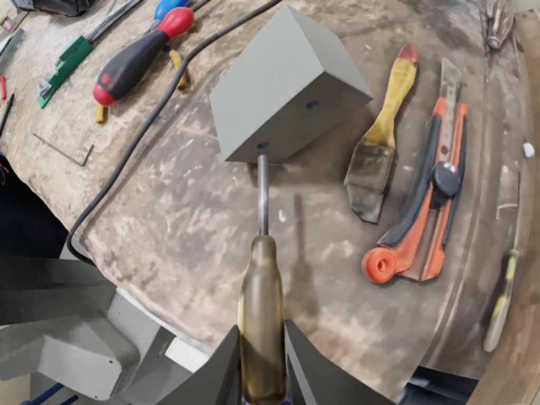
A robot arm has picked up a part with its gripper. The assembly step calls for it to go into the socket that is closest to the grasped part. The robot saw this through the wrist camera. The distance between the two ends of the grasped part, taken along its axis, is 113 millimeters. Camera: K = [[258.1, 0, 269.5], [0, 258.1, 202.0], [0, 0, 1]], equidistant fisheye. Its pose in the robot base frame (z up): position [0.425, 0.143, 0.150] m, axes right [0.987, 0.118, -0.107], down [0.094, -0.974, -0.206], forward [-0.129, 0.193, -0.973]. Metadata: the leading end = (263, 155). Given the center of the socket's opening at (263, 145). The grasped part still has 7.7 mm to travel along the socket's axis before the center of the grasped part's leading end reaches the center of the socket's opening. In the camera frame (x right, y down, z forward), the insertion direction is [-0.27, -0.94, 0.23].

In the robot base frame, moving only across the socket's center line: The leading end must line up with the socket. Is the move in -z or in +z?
-z
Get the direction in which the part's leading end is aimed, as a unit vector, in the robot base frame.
[-0.15, 0.99, -0.05]
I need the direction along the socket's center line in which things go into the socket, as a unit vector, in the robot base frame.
[-0.38, 0.92, 0.00]
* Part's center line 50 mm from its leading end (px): (265, 265)
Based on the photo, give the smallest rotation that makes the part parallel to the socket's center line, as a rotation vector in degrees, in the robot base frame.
[3, 1, 14]
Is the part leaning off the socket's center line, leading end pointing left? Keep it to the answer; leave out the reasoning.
No
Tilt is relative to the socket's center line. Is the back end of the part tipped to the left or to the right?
left
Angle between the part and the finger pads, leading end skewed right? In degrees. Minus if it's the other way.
0
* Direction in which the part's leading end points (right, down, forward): [-0.03, -0.97, 0.26]
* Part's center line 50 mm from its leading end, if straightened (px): (293, 260)
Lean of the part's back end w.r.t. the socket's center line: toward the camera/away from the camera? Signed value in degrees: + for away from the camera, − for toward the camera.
-3
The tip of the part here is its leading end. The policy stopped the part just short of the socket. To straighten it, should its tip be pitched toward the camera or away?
Its tip should be pitched toward the camera.
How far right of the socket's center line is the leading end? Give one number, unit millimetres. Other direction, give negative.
-1.4
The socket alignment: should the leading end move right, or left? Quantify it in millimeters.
Right, 1.4 mm
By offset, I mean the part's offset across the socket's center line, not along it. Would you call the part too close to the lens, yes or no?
Yes
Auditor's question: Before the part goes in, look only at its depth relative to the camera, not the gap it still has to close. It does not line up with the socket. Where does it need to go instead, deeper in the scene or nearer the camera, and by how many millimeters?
Deeper in the scene, 5.2 mm
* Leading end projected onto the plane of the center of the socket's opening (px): (258, 141)
